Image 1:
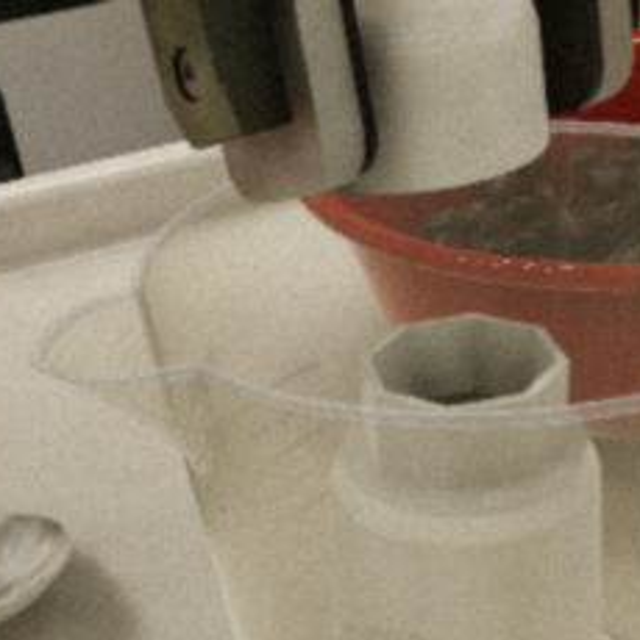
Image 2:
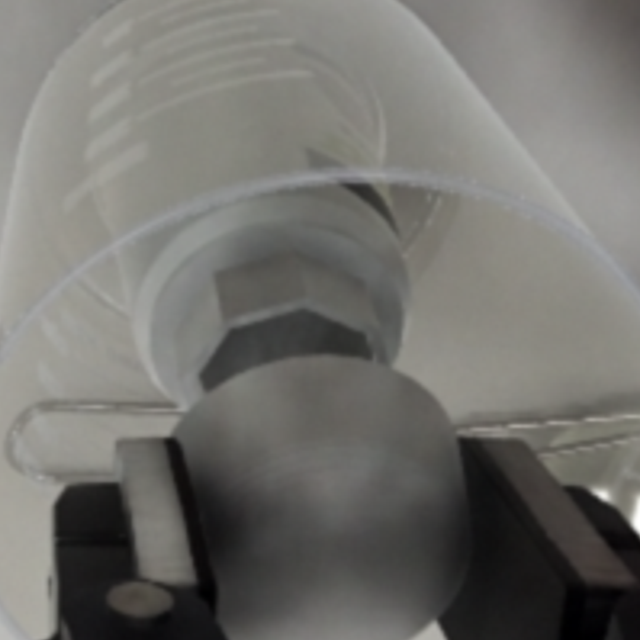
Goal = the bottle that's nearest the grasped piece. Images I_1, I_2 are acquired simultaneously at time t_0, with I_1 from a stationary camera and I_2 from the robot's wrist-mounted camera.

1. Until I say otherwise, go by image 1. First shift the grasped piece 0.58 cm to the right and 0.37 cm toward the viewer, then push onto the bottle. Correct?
Yes. It's already straight, so go ahead.
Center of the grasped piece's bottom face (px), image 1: (406, 144)
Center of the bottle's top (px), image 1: (461, 359)
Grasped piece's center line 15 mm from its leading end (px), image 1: (401, 4)
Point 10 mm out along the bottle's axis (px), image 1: (459, 285)
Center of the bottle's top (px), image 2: (287, 389)
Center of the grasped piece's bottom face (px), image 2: (306, 481)
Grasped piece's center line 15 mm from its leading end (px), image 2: (328, 574)
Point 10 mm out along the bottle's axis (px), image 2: (299, 438)
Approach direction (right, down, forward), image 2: [0.03, -0.61, 0.79]
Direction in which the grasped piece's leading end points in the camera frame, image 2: [0.03, -0.61, 0.79]
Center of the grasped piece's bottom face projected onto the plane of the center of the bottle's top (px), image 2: (275, 345)
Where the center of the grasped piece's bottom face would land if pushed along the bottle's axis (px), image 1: (415, 348)
